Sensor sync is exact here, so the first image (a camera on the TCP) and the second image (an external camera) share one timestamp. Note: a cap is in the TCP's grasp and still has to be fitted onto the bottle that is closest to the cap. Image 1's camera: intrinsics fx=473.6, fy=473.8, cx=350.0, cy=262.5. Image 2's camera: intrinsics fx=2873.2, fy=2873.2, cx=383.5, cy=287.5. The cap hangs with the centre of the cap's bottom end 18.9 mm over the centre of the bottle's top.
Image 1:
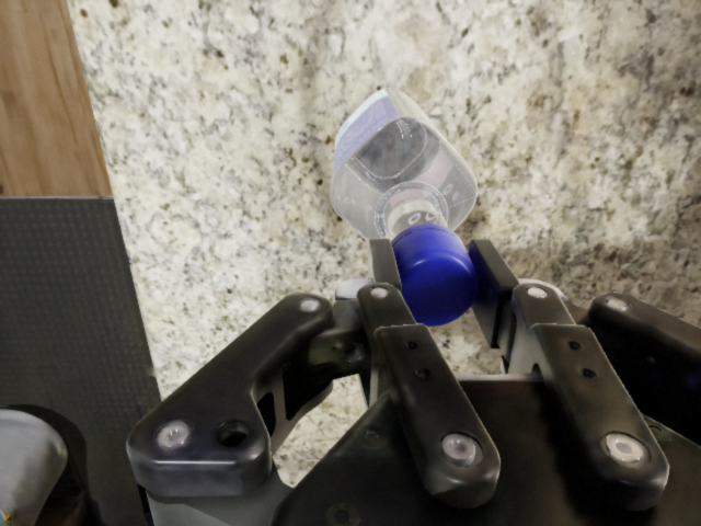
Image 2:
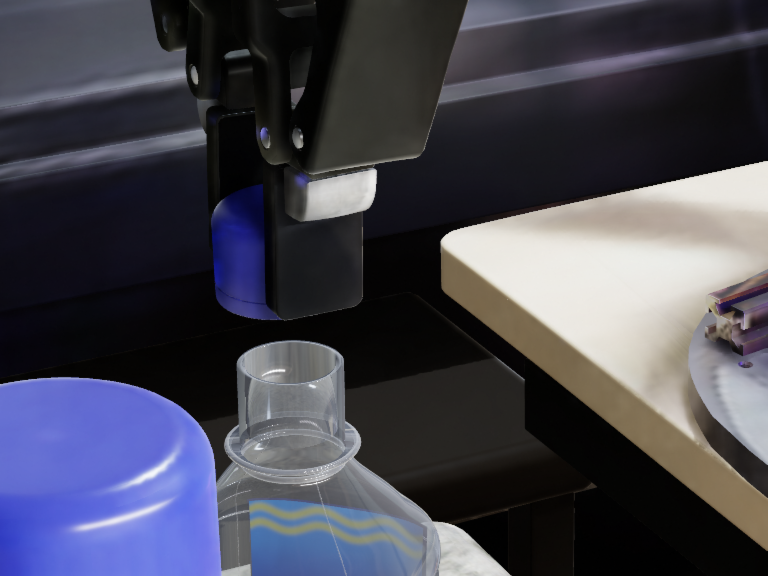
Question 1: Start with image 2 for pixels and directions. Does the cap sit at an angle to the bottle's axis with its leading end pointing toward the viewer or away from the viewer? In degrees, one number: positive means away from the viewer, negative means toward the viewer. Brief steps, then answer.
If it were straight, the cap would be seen about 66° from end-on
It's seen about 64° from end-on
Its back end leans 66 - 64 = 2° toward the viewer, so its leading end points away from the viewer
=> +2

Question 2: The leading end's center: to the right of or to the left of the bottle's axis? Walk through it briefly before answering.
Leading end at (281, 291), bottle at (290, 363)
Gap along the axis ≈ 18.9 mm
Pushed straight on, it lands at (283, 364)
Its miss has a component of 6.5 px to the left
Scale that way ≈ 4.26 px/mm
Offset = 6.5 / 4.26 = 1.5 mm
=> left

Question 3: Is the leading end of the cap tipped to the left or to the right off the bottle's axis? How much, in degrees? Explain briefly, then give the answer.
Leading end at (281, 291)
10 mm back along its center line: (278, 252)
If it were straight, that would be at (280, 251)
The difference has a component of 1.6 px to the left
At about 4.34 px/mm, that's 1.6 / 4.34 = 0.4 mm
Its back end leans asin(0.4 / 10) = 2° that way, so its leading end points to the right
=> right, 2°

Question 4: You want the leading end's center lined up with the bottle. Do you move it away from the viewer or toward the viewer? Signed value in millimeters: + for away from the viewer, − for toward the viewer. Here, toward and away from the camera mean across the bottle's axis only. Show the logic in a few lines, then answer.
Image 2: leading end at (281, 291), bottle at (290, 363)
Image 1: leading end at (424, 261), bottle at (417, 236)
Let g be the gap along the axis, d the offset away from image 2's camera, and s the offset to the right in image 2
s ≈ -1.5 mm
In image 2 it looks 16.7 mm out along the axis: 0.9 g + 0.43 d = 16.7
In image 1 it looks 9.6 mm out along the axis: 0.42 g - 0.61 d - 0.67 s = 9.6
Solving: g = 19.0 mm, d = -1.0 mm
=> +1.0
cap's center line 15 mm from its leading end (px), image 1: (431, 282)
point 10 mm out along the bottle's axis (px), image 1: (420, 246)
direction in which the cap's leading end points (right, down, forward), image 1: [-0.01, -0.49, 0.87]
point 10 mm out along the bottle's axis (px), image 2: (289, 324)
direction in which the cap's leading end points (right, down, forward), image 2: [0.05, 0.90, 0.43]
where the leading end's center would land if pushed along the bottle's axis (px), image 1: (417, 240)
